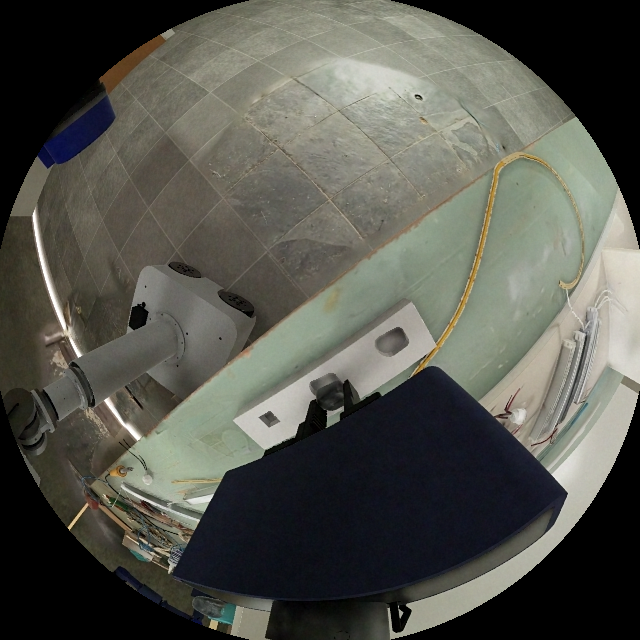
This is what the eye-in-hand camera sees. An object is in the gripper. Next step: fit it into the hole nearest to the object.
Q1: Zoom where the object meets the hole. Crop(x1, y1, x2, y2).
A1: crop(280, 340, 380, 440)
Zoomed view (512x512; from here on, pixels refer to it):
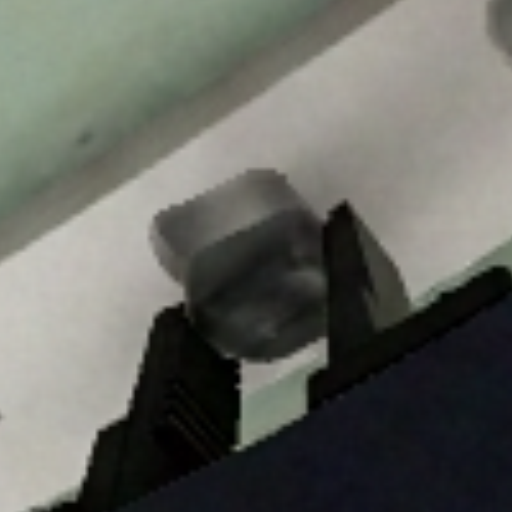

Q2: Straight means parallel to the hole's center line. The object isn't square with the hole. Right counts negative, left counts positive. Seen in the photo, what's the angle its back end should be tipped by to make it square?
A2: 5.1°

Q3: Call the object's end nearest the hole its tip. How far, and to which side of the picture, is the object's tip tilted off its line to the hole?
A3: 5.1° to the left

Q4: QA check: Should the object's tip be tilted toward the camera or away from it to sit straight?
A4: The tip should be tilted 6.5° away from the camera.

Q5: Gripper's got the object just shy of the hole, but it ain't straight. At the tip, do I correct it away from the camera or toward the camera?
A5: Away

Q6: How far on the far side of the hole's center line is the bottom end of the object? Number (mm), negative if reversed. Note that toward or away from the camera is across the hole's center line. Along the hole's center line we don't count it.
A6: 3

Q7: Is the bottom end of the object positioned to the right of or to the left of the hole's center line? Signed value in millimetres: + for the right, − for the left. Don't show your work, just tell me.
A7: 5

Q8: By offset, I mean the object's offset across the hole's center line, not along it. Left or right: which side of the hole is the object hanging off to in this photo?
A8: right

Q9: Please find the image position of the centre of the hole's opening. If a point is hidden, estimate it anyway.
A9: (234, 237)

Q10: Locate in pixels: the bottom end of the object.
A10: (263, 263)

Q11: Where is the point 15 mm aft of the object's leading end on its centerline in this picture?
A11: (274, 319)

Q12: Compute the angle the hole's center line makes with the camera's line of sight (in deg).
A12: 30.5°

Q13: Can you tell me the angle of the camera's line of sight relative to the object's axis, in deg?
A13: 38.7°

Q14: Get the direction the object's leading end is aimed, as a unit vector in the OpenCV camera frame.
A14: [-0.07, -0.34, 0.94]

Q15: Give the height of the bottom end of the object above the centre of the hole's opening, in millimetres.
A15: 5 mm

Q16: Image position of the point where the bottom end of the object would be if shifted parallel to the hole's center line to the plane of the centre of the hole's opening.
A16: (263, 249)

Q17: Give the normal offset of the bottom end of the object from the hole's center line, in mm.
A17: 6 mm
